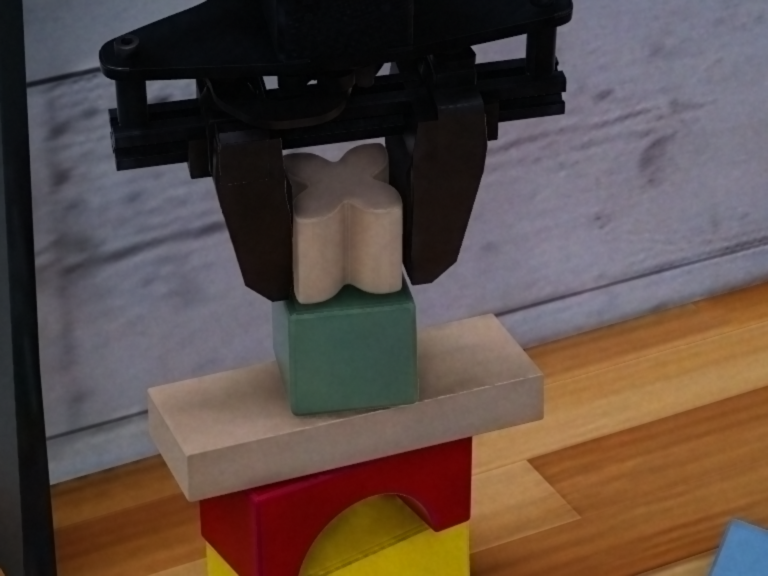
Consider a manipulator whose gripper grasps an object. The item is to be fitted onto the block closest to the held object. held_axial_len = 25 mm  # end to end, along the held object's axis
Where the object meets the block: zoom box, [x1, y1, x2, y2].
[200, 120, 480, 400]
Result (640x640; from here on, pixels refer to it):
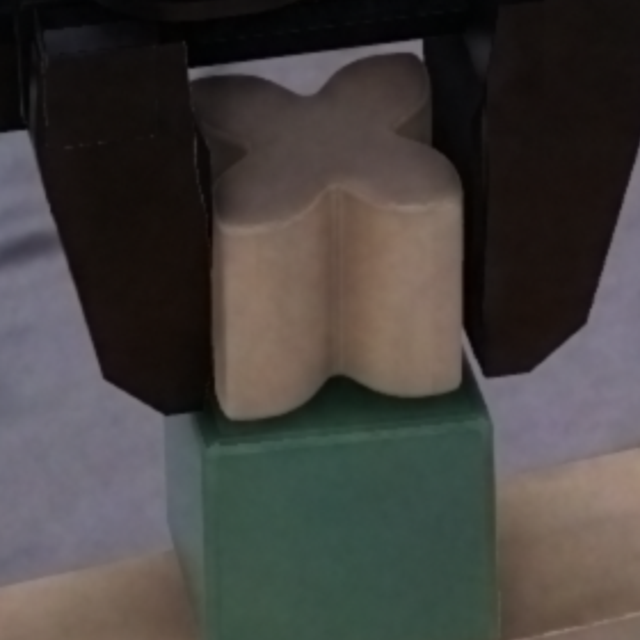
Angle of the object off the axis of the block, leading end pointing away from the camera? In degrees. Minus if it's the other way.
10
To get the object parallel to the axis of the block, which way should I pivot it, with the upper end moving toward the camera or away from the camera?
away
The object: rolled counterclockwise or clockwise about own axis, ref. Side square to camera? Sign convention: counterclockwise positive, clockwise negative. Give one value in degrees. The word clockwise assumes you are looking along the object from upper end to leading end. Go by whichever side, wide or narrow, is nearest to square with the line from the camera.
9
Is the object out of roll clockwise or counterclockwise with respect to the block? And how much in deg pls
0°
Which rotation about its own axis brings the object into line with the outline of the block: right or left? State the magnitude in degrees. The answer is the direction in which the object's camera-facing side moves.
0°
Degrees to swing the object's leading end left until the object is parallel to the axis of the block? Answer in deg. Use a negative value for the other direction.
0
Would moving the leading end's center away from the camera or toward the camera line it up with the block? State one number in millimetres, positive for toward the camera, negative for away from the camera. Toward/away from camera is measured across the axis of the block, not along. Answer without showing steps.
0.1
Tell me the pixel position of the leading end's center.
(324,333)
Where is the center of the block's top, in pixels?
(322,354)
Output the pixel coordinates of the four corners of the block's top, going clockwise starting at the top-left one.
(158,297), (435,267), (491,412), (202,444)
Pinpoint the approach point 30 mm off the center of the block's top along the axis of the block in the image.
(315,90)
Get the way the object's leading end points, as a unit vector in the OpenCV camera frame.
[0.00, 0.76, 0.65]
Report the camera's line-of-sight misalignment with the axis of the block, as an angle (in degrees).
59°
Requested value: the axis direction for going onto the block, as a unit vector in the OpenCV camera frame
[0.01, 0.85, 0.52]
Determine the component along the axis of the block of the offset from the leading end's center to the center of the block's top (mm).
2.4 mm
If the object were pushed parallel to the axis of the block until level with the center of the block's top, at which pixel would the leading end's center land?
(324,353)
